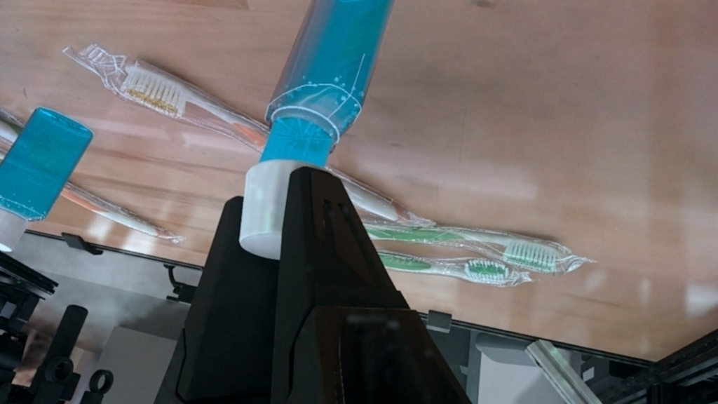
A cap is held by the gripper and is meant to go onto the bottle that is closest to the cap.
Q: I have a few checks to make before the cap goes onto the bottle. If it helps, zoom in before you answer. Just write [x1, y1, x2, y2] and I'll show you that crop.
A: [240, 80, 380, 220]
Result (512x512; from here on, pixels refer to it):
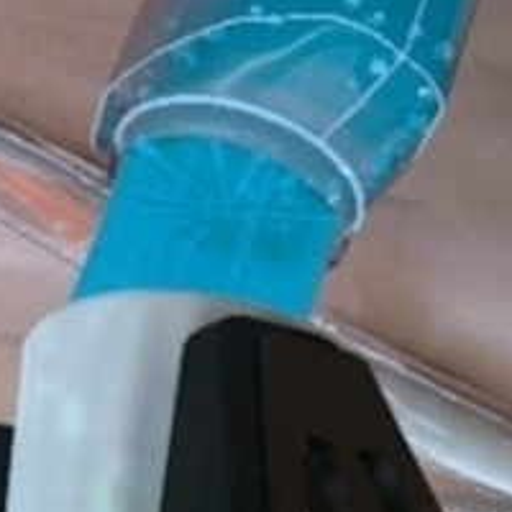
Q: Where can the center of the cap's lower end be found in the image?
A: (192, 365)
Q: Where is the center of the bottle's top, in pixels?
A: (176, 353)
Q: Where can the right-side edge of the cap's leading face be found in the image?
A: (353, 389)
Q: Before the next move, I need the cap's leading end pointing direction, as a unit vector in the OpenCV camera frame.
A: [0.04, -0.92, 0.38]
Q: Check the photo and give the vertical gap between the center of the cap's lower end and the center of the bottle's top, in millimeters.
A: 5 mm
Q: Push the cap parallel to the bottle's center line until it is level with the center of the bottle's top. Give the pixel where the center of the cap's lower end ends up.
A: (213, 303)
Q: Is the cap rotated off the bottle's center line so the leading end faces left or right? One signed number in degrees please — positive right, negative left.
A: -12
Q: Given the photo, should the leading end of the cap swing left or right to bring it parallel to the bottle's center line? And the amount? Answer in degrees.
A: Right, 12°
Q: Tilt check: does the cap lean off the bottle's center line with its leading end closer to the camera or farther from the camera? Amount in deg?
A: Closer, 1°
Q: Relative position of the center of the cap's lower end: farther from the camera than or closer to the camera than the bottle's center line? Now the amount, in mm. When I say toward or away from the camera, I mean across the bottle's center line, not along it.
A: Closer, 10 mm
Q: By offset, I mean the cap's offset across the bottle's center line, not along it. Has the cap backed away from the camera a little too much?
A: No
